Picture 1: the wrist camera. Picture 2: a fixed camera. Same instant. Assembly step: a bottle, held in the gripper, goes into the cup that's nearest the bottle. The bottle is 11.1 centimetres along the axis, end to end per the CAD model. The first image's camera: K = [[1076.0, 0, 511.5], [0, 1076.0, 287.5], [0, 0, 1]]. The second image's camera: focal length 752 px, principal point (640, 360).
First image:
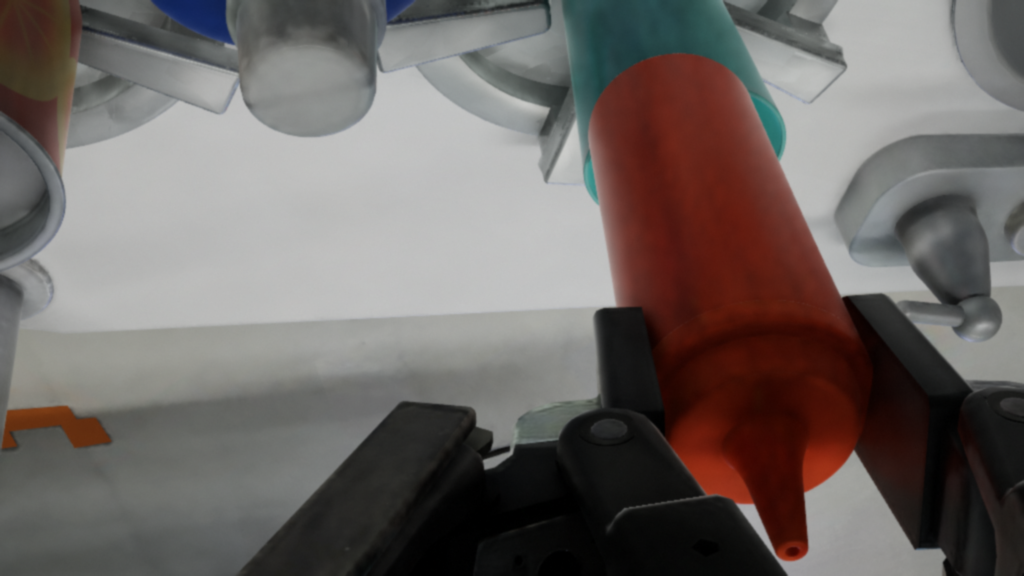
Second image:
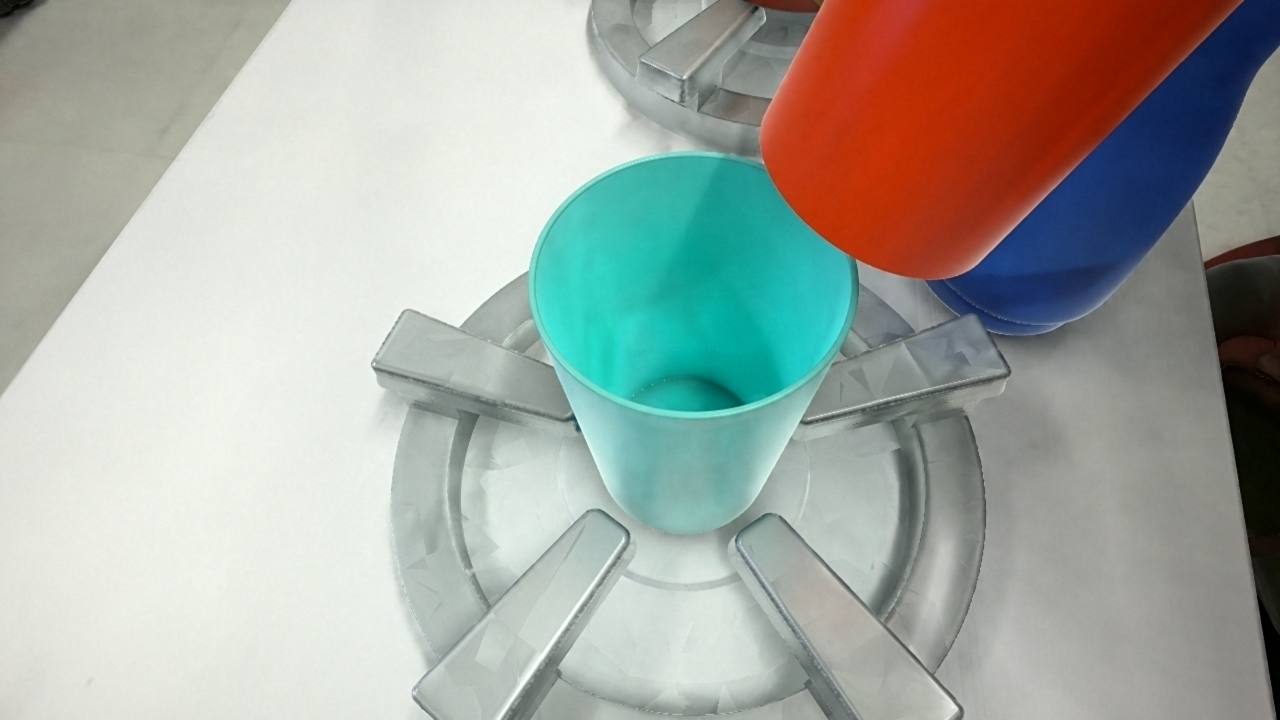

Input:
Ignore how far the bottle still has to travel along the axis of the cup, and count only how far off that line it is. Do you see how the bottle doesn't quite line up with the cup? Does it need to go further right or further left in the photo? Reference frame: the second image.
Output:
It needs to go further left.

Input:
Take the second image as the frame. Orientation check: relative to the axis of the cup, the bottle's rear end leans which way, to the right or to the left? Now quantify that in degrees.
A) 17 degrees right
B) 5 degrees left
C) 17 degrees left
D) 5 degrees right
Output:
A

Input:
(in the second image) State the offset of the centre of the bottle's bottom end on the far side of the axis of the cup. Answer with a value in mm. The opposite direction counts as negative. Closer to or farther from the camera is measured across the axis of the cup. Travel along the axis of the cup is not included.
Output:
11.5

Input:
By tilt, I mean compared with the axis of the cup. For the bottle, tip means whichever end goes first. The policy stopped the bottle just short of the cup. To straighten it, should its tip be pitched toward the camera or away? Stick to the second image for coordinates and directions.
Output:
Its tip should be pitched away from the camera.

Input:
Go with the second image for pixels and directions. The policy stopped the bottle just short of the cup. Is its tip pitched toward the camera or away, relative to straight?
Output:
Its tip is pitched toward the camera.
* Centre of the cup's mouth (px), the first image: (684, 160)
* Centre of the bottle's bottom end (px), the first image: (671, 129)
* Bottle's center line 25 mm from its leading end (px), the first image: (690, 192)
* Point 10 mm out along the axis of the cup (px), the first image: (694, 193)
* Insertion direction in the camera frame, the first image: [-0.13, -0.81, 0.57]
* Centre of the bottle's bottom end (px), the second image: (876, 178)
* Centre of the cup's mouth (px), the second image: (691, 269)
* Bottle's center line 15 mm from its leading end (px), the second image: (945, 86)
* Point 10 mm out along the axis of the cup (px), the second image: (693, 224)
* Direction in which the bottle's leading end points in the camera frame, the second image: [-0.29, 0.53, 0.80]
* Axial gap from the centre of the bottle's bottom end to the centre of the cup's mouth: 11.8 mm
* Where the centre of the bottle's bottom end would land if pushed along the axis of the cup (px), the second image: (857, 234)
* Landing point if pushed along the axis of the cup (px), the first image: (659, 90)
